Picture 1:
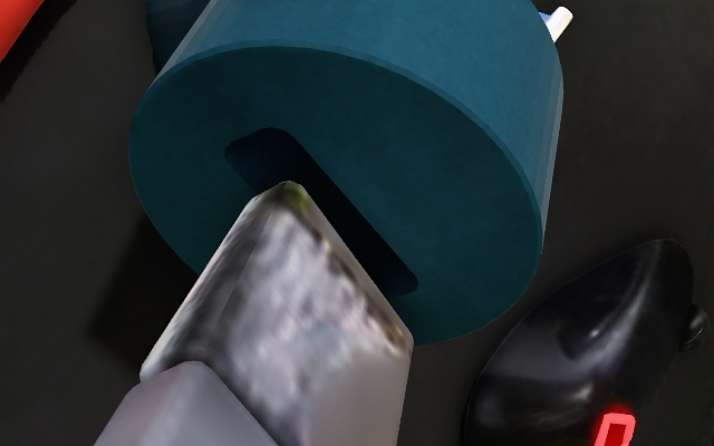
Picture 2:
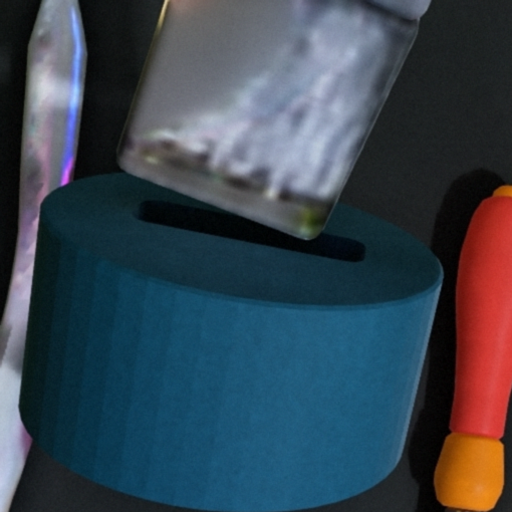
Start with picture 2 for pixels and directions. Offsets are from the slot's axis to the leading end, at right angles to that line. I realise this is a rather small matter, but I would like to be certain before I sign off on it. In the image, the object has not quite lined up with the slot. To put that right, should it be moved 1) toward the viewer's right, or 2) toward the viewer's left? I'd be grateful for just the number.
1

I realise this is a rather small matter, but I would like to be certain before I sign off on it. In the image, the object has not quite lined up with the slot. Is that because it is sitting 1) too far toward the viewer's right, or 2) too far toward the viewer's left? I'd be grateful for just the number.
2

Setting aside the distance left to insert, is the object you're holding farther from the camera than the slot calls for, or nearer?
Farther

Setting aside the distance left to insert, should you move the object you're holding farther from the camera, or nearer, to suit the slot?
Nearer

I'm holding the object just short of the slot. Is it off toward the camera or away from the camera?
It's off away from the camera.

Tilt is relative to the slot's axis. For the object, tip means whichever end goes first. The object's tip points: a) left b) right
a

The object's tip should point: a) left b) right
b

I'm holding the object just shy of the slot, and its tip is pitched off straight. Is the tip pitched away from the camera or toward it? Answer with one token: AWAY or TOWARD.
AWAY
